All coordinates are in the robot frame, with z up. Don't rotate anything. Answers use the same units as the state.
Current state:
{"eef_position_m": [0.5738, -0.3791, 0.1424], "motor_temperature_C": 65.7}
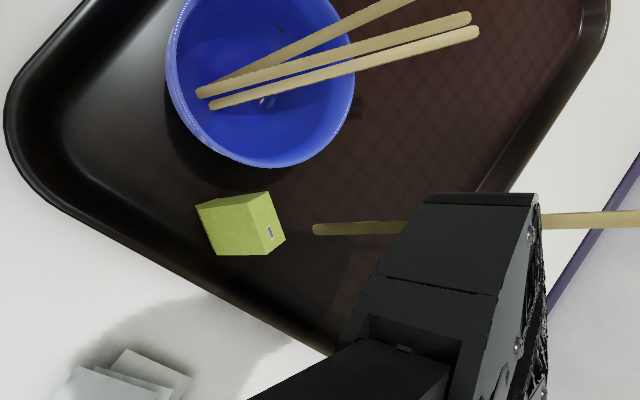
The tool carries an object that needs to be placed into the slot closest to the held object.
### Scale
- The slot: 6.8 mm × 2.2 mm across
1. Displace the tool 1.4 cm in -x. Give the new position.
[0.5598, -0.3791, 0.1424]
